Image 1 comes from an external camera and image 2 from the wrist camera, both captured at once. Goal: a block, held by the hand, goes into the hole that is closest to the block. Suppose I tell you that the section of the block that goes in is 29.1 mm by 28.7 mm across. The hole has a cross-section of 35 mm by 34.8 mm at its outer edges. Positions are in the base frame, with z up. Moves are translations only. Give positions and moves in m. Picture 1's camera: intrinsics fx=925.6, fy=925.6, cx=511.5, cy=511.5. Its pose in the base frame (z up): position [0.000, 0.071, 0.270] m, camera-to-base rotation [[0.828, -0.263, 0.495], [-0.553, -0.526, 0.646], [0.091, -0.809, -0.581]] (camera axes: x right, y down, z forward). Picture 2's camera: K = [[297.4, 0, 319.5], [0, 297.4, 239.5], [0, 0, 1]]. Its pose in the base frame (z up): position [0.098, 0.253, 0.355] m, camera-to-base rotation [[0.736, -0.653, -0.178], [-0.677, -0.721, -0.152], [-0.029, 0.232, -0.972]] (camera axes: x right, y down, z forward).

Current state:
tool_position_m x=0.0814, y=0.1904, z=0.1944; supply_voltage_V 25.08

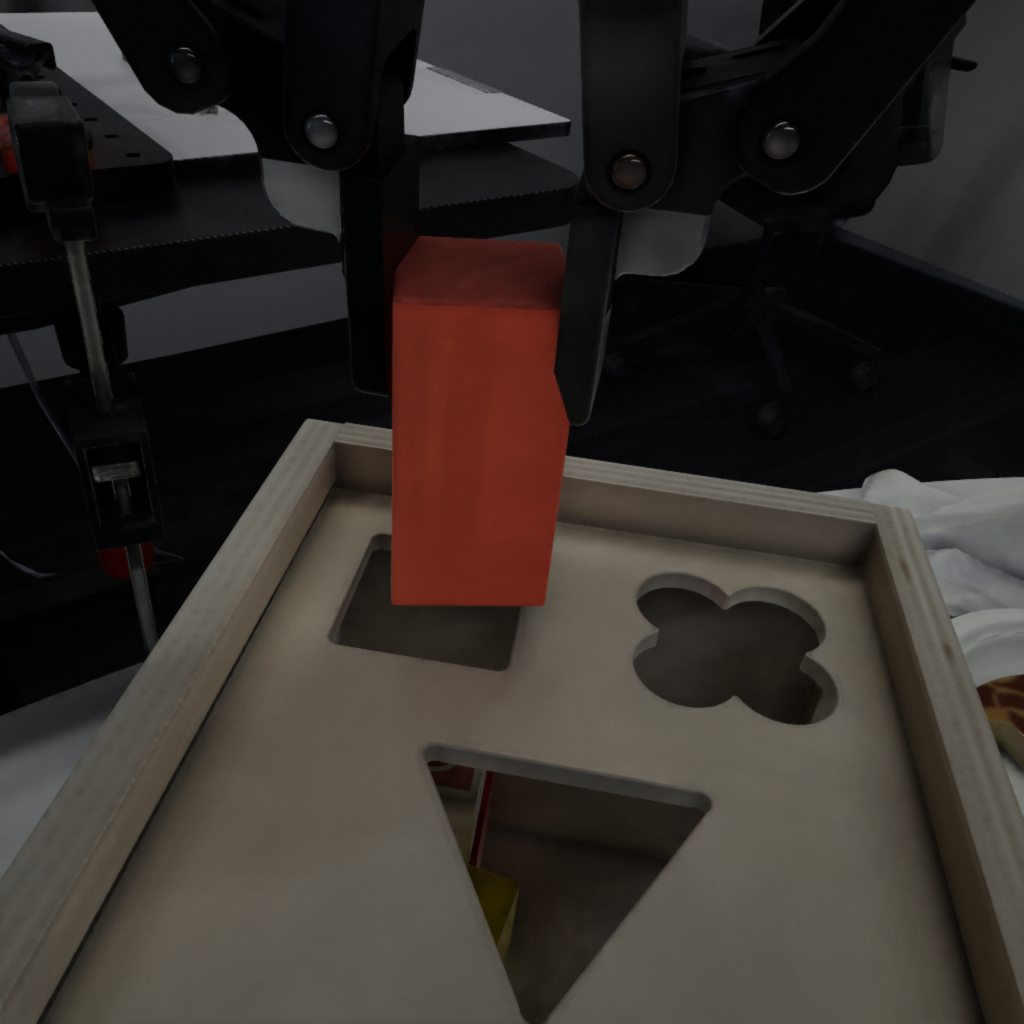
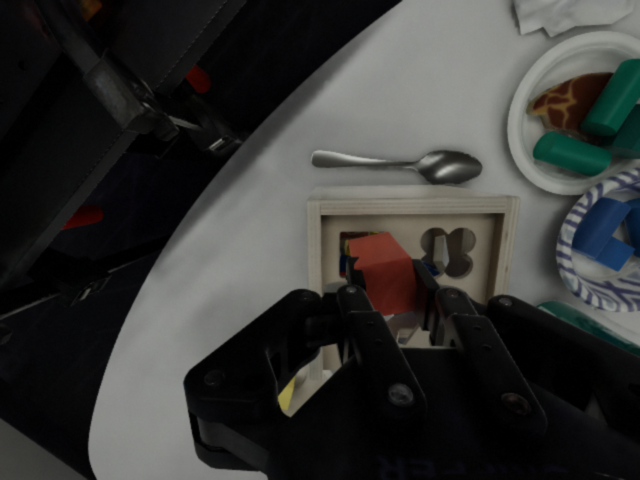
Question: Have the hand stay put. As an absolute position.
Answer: x=0.0814, y=0.1904, z=0.1944

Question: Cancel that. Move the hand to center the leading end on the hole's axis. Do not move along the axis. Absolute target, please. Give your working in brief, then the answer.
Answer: Now at x=0.0814, y=0.1904, z=0.1944
Move by x=-0.0055, y=0.0016, z=0.0000
x: 0.0814 - 0.0055 = 0.0759
y: 0.1904 + 0.0016 = 0.1920
z: 0.1944 + 0.0000 = 0.1944
Answer: x=0.0759, y=0.1920, z=0.1944
